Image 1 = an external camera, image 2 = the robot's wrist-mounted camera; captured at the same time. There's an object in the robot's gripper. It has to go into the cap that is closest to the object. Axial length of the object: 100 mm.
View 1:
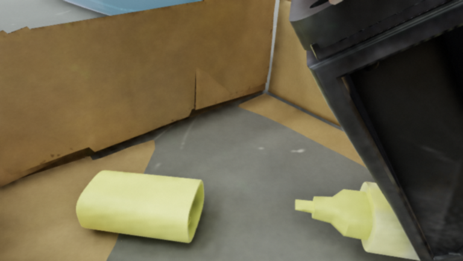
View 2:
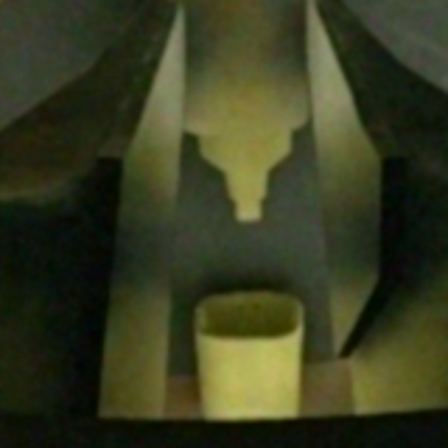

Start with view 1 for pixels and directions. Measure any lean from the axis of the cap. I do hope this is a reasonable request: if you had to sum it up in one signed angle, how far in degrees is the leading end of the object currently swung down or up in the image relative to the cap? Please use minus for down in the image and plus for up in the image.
+2°
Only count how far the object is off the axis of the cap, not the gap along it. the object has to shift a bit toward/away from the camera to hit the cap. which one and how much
away, 6.8 mm
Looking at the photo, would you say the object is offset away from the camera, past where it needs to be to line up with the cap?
No
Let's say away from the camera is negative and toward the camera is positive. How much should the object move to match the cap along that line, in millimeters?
-6.8 mm
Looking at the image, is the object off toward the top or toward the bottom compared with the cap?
It's off toward the top of the image.
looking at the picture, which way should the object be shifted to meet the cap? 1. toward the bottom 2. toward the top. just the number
1
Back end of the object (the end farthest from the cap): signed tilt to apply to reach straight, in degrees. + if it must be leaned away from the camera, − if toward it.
-3°
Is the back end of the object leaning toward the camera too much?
No
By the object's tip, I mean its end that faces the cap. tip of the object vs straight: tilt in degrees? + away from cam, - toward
-3°
